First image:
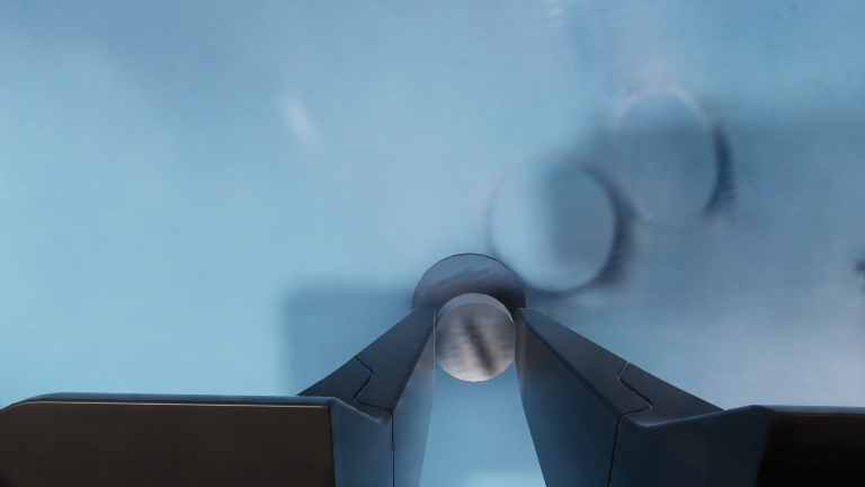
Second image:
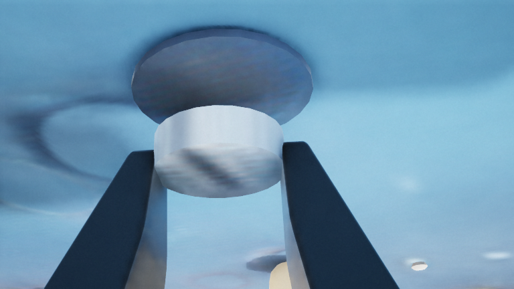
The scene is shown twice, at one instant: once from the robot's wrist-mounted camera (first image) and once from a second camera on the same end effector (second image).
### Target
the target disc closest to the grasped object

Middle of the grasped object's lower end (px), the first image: (473, 331)
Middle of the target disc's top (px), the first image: (468, 309)
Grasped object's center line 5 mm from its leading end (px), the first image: (474, 341)
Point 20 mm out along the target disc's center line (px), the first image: (474, 346)
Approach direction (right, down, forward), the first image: [0.02, -0.27, 0.96]
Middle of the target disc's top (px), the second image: (223, 94)
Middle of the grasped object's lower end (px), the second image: (219, 138)
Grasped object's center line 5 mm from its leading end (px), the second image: (220, 167)
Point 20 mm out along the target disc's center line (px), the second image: (226, 206)
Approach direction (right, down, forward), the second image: [-0.05, -0.88, 0.47]
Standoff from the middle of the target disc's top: 9.3 mm
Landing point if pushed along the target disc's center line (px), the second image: (218, 89)
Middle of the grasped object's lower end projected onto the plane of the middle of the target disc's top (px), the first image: (470, 315)
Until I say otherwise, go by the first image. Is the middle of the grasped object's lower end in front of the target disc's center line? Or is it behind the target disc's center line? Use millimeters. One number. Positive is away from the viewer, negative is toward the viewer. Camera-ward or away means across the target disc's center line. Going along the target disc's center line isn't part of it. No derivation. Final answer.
1.8
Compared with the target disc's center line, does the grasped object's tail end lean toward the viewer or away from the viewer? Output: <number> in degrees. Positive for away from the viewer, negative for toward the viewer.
-1
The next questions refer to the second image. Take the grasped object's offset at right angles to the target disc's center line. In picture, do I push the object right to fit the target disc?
Yes
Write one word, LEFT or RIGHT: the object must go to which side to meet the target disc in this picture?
RIGHT
